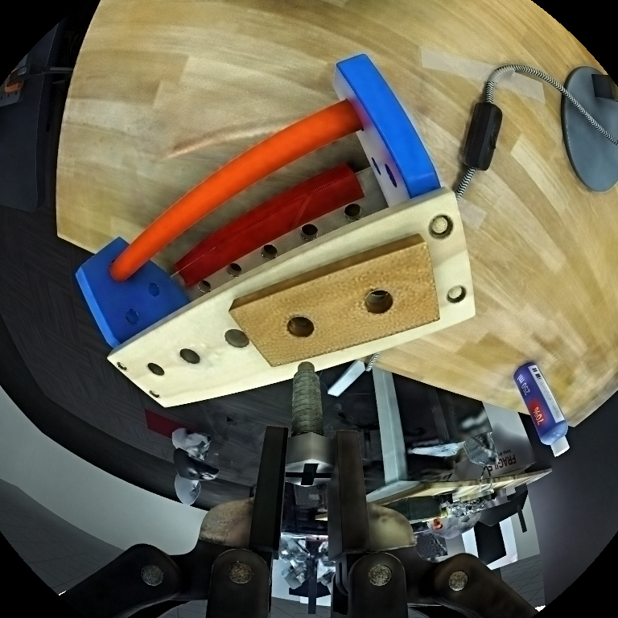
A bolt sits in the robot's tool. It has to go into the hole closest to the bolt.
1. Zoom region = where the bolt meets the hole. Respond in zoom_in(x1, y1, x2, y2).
zoom_in(220, 260, 400, 440)
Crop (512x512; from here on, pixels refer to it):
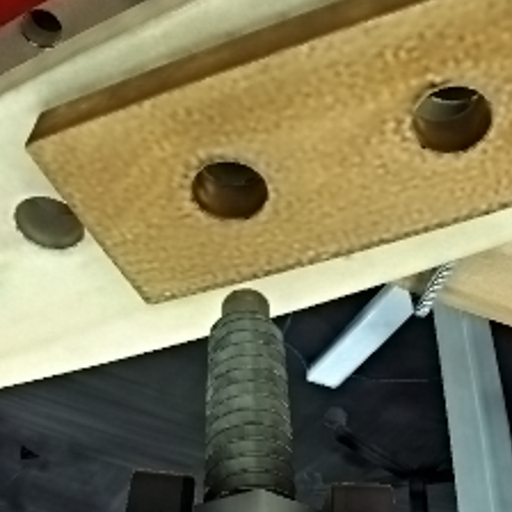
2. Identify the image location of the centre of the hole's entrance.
(229, 192)
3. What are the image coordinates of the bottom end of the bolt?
(245, 304)
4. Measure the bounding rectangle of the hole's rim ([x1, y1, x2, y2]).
[191, 163, 267, 220]
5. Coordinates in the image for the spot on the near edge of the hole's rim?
(231, 163)
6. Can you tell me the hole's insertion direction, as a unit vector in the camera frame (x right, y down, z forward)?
[0.05, -0.61, 0.79]
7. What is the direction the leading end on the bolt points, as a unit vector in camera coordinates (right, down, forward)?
[-0.02, -0.47, 0.88]
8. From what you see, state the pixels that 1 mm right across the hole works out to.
6.3
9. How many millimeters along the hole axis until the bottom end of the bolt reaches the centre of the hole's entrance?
14 mm
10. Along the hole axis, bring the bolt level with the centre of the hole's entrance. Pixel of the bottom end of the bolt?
(250, 238)
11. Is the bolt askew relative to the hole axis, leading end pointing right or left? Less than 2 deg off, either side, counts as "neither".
left
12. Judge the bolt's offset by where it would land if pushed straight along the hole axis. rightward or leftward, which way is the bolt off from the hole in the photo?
rightward
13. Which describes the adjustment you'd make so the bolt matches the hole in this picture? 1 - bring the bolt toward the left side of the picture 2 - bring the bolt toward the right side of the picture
1
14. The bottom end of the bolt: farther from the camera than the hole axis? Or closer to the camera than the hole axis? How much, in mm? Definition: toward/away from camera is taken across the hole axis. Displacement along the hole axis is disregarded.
farther, 10 mm
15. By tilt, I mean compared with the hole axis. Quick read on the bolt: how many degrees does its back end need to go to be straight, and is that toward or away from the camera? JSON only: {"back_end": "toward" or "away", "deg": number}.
{"back_end": "away", "deg": 9.8}
